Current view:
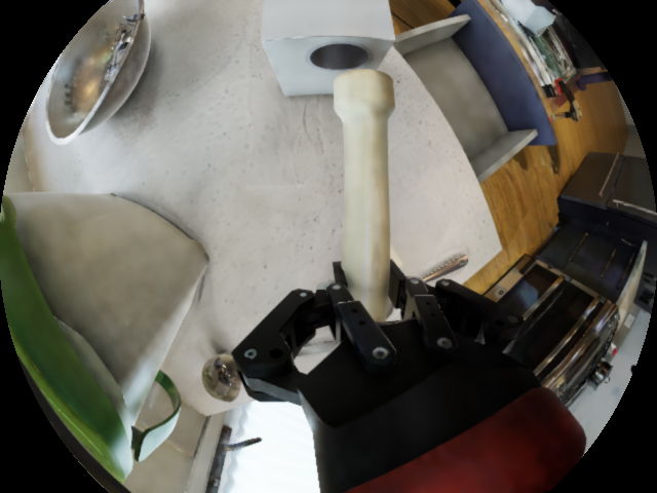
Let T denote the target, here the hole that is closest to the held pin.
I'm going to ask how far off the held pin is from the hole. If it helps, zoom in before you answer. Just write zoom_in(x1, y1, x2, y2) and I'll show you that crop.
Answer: zoom_in(180, 0, 470, 290)
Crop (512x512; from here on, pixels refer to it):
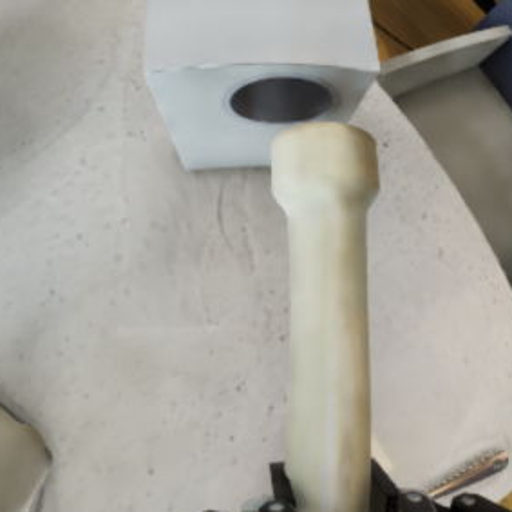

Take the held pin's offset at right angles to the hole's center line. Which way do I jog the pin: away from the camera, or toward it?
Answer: away

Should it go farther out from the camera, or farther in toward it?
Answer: Farther out from the camera, 3 mm.

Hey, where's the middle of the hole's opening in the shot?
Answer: [281, 102]

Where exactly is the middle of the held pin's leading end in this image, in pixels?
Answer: [323, 140]

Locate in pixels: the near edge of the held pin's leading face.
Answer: [324, 119]

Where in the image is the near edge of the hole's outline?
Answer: [277, 77]

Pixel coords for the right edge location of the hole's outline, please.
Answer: [333, 100]

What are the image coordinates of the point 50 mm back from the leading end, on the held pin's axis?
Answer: [329, 267]

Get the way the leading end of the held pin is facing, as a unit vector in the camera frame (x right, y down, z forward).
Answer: [-0.03, -0.95, -0.30]

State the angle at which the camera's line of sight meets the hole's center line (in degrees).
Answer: 60 deg

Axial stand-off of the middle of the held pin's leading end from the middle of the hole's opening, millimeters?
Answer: 20 mm

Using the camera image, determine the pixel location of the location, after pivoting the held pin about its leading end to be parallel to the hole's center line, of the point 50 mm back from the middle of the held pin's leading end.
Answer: [330, 267]

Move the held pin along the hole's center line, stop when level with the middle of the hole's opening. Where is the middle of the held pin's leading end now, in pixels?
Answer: [320, 97]

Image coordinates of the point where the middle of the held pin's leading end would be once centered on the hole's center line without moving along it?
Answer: [284, 144]
